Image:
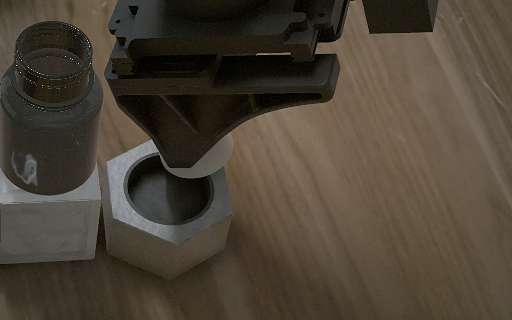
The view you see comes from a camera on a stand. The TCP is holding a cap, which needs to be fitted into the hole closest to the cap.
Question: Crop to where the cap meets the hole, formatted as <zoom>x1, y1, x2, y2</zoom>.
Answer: <zoom>80, 40, 290, 250</zoom>
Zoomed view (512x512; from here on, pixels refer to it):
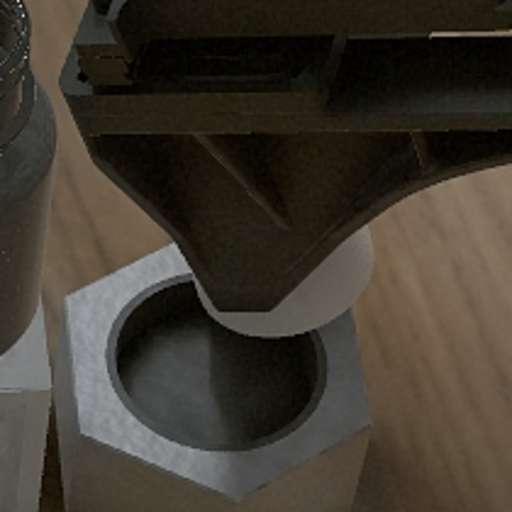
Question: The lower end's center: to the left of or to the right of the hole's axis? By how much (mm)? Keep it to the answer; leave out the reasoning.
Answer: Right, 10.2 mm
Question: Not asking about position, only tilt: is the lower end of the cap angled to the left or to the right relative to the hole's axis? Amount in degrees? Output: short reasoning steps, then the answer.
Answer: Lower end at (285, 269)
10 mm back along its center line: (276, 236)
If it were straight, that would be at (291, 239)
The difference has a component of 16.0 px to the left
At about 4.91 px/mm, that's 16.0 / 4.91 = 3.3 mm
Its top leans asin(3.3 / 10) = 19° that way, so its lower end points to the right
Final answer: Right, 19°
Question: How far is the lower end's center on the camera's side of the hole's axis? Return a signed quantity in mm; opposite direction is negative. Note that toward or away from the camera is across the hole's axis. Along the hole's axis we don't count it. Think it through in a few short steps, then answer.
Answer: Lower end at (285, 269), hole at (217, 360)
Gap along the axis ≈ 8.1 mm
Pushed straight in, it lands at (280, 292)
Its miss has a component of 78.4 px further from the camera
Scale that way ≈ 3.85 px/mm
Offset = 78.4 / 3.85 = 20.4 mm
Final answer: -20.4
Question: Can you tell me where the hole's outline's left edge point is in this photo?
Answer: (116, 340)
